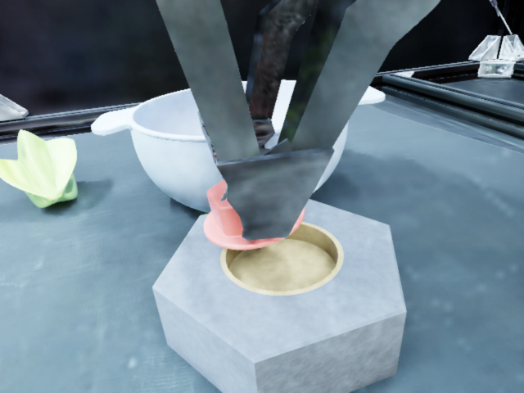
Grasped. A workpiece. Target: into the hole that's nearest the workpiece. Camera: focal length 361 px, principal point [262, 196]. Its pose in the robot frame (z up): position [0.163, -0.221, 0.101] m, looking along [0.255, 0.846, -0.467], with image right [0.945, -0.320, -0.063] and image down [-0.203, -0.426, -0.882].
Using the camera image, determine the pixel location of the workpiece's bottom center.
[254, 219]

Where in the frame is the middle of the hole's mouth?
[281, 252]

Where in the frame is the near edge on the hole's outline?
[285, 291]

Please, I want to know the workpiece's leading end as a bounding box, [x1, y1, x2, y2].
[204, 193, 305, 251]

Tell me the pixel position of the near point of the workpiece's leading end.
[254, 250]

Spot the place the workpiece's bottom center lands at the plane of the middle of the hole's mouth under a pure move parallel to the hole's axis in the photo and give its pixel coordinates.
[256, 245]

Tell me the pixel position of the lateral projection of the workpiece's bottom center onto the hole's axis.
[279, 225]

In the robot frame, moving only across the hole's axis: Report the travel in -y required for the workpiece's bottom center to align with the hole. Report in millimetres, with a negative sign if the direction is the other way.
7.0

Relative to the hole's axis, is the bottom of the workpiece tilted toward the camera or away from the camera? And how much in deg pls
1° away

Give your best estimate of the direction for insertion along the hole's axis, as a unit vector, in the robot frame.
[0.00, 0.00, -1.00]

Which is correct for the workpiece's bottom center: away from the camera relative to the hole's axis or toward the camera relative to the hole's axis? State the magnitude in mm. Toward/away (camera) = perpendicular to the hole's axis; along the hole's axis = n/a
4.7 mm away

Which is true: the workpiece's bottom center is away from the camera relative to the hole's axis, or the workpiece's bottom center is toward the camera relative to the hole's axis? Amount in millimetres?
4.7 mm away

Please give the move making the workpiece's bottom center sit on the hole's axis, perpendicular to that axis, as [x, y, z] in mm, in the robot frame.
[6.6, -7.0, 0.0]

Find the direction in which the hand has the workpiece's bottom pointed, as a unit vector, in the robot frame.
[0.11, -0.02, -0.99]

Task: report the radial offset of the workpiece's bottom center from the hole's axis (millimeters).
9.6
